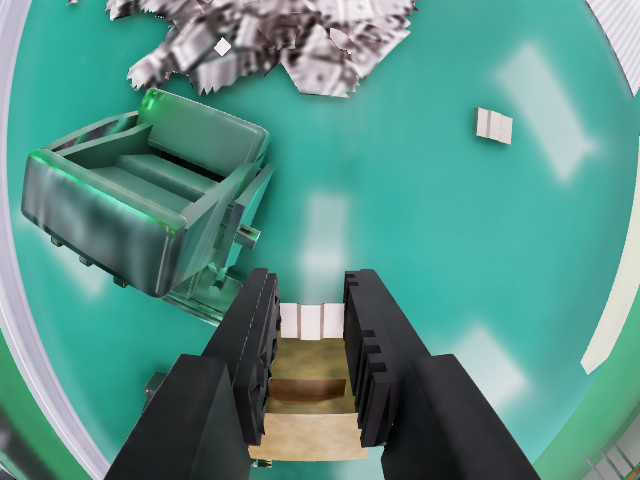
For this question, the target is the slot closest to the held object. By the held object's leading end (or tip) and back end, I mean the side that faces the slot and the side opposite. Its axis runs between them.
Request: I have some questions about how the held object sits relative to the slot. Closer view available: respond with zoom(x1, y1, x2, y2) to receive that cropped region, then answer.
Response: zoom(230, 280, 410, 460)
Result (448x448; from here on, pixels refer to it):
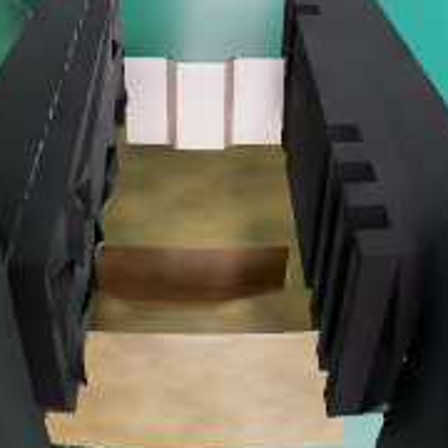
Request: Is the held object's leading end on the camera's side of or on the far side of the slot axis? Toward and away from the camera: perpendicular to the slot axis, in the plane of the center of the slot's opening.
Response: Far side
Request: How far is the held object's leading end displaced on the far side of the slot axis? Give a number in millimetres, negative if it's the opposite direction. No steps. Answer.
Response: 8
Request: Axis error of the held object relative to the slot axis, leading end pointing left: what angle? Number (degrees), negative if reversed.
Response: 0
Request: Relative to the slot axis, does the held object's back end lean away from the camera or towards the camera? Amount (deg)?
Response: 0°
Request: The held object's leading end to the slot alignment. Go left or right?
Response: Left
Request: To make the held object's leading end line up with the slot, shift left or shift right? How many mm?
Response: 3 mm left
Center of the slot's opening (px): (181, 276)
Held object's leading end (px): (207, 141)
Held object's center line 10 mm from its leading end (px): (208, 56)
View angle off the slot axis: 44°
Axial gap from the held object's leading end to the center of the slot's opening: 12 mm
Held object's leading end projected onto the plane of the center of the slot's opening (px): (206, 227)
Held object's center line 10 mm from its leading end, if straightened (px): (208, 56)
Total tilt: 0°
